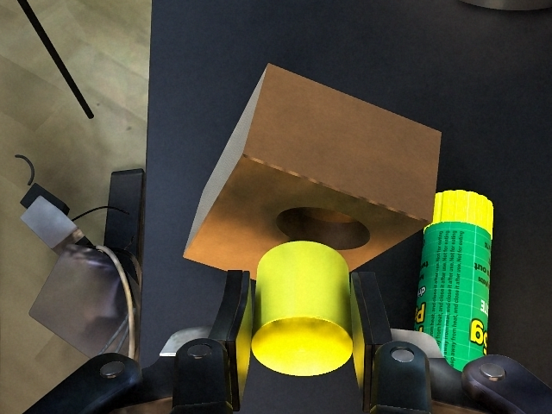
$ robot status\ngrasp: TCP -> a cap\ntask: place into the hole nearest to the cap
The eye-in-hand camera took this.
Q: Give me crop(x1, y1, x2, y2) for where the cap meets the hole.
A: crop(170, 120, 420, 370)
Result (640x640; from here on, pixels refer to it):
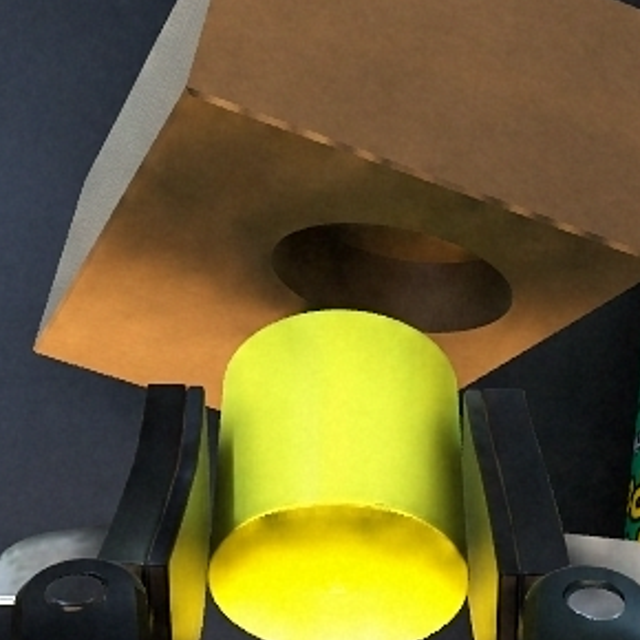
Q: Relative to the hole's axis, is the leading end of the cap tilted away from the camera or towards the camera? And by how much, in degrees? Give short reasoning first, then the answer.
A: If it were straight, the cap would be seen about 70° from end-on
It's seen about 48° from end-on
Its tail end leans 70 - 48 = 22° towards the camera, so its leading end points away from the camera
Answer: 22° away
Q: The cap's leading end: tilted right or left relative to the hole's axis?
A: left
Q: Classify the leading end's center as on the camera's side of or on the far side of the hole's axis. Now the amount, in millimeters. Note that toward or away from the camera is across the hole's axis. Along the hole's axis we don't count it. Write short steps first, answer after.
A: Leading end at (340,391), hole at (390,281)
Gap along the axis ≈ 17.4 mm
Pushed straight in, it lands at (364,271)
Its miss has a component of 4.7 px towards the camera
Scale that way ≈ 3.07 px/mm
Offset = 4.7 / 3.07 = 1.5 mm
Answer: 1.5 mm to the camera's side
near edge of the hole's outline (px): (401,228)
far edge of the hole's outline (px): (380,327)
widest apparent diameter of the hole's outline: 245 px
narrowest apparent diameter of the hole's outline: 101 px
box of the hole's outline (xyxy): [271, 223, 512, 333]
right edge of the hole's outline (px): (511,305)
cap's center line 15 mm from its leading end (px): (338,484)
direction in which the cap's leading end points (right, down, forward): [0.04, -0.66, 0.75]
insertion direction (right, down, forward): [0.21, -0.88, 0.43]
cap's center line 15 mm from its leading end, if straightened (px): (317,503)
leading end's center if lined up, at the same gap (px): (367,401)
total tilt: 24°
